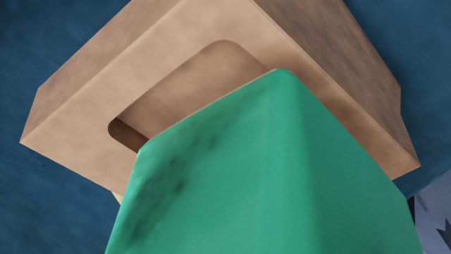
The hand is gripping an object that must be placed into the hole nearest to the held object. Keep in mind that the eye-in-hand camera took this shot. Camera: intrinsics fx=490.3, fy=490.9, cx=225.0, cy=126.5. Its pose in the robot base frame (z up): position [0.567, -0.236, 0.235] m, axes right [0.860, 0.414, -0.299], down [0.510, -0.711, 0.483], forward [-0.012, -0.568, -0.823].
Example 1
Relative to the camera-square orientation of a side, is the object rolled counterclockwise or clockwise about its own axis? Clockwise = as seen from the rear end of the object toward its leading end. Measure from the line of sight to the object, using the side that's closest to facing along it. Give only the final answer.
Counterclockwise
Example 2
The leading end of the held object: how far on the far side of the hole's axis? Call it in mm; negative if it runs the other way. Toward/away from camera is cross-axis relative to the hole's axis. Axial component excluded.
-6.8
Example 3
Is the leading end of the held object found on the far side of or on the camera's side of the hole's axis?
Camera's side
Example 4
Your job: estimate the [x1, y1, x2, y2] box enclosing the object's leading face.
[139, 57, 403, 239]
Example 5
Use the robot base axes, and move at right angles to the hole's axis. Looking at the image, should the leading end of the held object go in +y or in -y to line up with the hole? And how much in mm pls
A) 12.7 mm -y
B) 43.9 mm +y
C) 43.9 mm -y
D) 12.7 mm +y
A
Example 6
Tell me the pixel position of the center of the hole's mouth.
(233, 141)
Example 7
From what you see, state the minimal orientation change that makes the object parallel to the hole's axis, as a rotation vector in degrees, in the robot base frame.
[-2, 5, 1]
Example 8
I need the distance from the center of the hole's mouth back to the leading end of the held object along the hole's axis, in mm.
19.2
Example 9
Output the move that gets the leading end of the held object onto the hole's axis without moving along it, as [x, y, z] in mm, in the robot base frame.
[-8.1, -12.7, 2.1]
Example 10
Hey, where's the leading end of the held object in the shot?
(275, 166)
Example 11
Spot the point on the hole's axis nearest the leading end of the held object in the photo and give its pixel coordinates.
(236, 182)
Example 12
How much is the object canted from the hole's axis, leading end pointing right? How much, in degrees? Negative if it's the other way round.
5
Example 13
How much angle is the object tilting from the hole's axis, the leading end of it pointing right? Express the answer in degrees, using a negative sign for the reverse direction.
5
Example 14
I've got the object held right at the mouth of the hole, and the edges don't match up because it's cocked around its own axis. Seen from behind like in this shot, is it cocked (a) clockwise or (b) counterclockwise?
a
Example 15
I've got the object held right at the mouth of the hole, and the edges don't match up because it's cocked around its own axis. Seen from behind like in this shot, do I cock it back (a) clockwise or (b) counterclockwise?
b
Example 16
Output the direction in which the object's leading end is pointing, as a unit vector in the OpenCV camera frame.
[0.06, -0.72, 0.69]
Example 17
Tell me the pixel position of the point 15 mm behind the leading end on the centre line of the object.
(276, 204)
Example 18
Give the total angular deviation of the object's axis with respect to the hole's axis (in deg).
5
